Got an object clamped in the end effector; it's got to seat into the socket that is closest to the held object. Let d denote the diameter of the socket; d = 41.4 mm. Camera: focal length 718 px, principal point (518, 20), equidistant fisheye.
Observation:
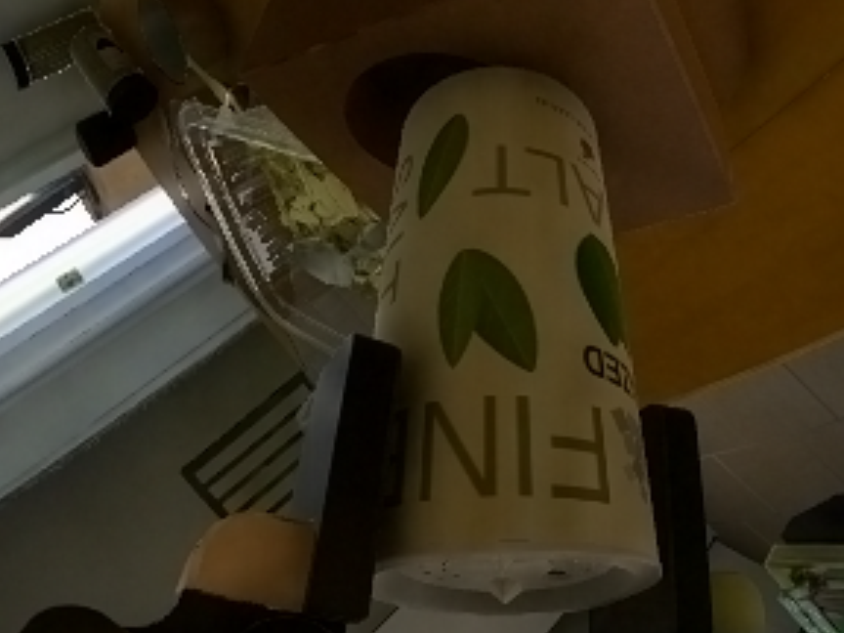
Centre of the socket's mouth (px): (439, 123)
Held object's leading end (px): (498, 139)
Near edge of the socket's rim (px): (443, 53)
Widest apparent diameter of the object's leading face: 189 px
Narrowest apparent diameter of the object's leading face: 142 px
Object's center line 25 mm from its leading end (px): (499, 228)
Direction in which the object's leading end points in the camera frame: [-0.03, -0.52, 0.85]
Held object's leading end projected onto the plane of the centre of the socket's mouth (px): (499, 128)
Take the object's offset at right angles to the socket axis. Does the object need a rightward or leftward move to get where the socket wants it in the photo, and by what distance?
Leftward, 13 mm
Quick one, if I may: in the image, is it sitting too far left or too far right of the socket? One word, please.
right
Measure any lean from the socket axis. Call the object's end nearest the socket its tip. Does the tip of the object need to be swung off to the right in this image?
Yes.
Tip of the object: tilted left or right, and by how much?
Left by 1.8°
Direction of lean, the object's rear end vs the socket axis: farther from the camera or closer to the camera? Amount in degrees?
9.5° closer
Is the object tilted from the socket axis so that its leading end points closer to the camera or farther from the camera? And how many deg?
9.5° farther
